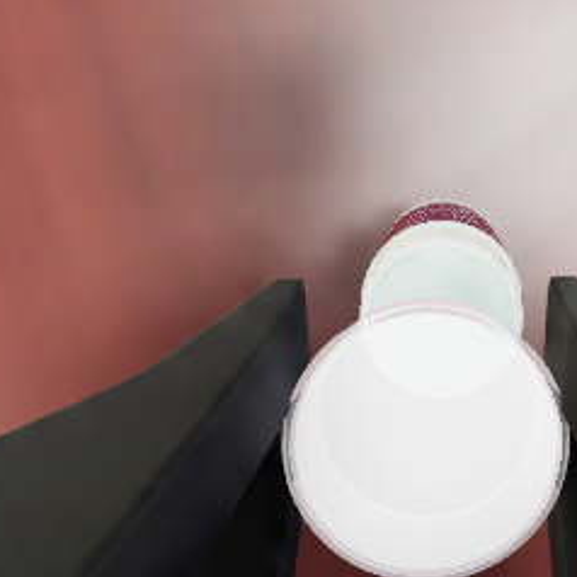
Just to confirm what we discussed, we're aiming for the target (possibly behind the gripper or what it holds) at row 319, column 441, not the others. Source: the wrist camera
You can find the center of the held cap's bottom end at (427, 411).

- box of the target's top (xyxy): [359, 238, 523, 398]
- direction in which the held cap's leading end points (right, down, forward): [0.14, 0.22, 0.97]

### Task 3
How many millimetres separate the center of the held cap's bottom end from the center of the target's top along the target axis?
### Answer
Hard to tell from nearly end-on: roughly 28 to 45 mm. A side view would help.
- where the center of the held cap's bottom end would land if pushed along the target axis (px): (431, 354)

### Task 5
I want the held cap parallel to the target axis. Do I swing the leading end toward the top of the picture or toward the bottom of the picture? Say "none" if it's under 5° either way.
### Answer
up

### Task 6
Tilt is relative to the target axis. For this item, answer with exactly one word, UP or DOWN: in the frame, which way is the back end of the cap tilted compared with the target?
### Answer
UP

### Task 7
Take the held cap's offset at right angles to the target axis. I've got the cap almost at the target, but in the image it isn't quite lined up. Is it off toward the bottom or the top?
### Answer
bottom

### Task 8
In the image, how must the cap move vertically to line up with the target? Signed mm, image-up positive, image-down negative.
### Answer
+5 mm
